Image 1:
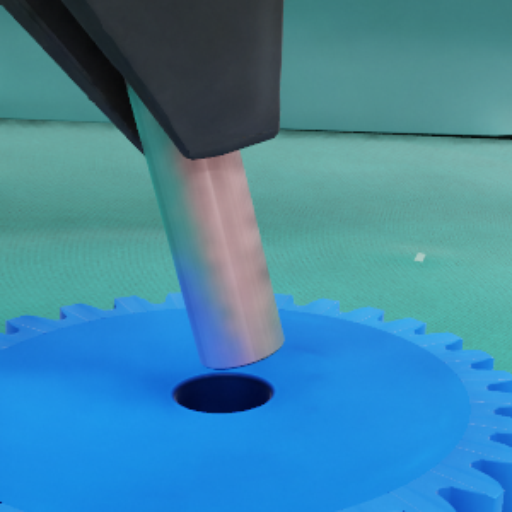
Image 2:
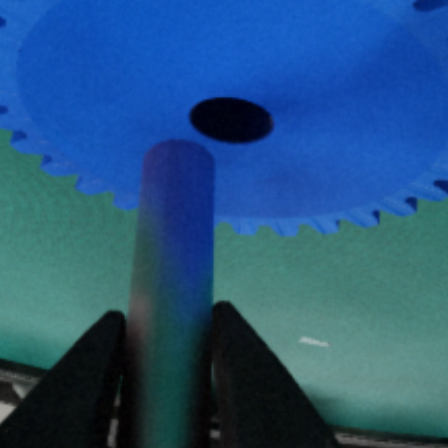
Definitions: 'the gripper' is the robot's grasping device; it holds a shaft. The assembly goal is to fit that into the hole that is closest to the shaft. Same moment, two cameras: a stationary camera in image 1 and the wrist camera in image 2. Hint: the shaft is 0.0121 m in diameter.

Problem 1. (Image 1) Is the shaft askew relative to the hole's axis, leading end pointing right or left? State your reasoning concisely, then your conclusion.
Leading end at (243, 351)
20 mm back along its center line: (210, 222)
If it were straight, that would be at (249, 219)
The difference has a component of 38.7 px left
At about 7.47 px/mm, that's 38.7 / 7.47 = 5.2 mm
Its rear end leans asin(5.2 / 20) = 15° that way, so its leading end points right
Answer: Right
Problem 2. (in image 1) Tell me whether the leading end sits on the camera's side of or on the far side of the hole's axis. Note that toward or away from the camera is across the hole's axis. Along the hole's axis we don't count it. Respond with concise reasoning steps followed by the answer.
Image 1: leading end at (243, 351), hole at (224, 391)
Image 2: leading end at (178, 163), hole at (231, 122)
Let g be the gap along the axis, d the offset away from image 1's camera, and s the offset to the right in image 1
s ≈ 2.5 mm
In image 1 it looks 5.7 mm out along the axis: 0.91 g + 0.42 d = 5.7
In image 2 it looks -7.8 mm across the axis (right is positive): 0.93 d - 0.37 s = -7.8
Solving: g = 9.7 mm, d = -7.4 mm
Answer: Camera's side
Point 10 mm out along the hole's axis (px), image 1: (226, 331)
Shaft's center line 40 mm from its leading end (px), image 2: (166, 381)
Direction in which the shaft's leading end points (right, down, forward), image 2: [0.03, -0.70, 0.72]
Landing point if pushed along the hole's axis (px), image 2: (187, 114)
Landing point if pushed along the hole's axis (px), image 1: (240, 412)
